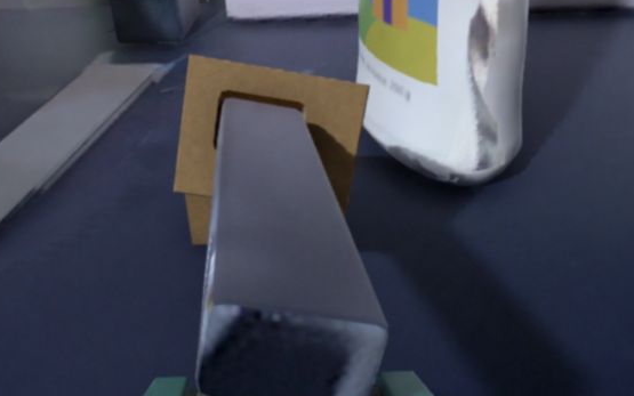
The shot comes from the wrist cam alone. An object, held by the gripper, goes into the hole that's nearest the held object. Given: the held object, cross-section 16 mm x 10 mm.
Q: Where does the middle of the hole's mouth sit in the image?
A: (259, 127)

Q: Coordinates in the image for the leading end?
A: (259, 127)

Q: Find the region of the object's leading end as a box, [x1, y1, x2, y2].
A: [216, 95, 303, 158]

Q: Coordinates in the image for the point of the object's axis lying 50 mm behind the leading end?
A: (270, 208)

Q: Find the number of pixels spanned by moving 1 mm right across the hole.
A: 4.8

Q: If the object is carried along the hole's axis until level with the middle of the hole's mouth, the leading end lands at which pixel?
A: (257, 128)

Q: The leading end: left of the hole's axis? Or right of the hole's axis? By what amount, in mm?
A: Left, 0.4 mm

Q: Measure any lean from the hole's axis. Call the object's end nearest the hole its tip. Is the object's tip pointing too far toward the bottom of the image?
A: No

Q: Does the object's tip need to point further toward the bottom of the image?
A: Yes

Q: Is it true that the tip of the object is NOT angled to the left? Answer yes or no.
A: yes

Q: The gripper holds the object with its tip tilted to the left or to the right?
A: The tip is tilted to the right.
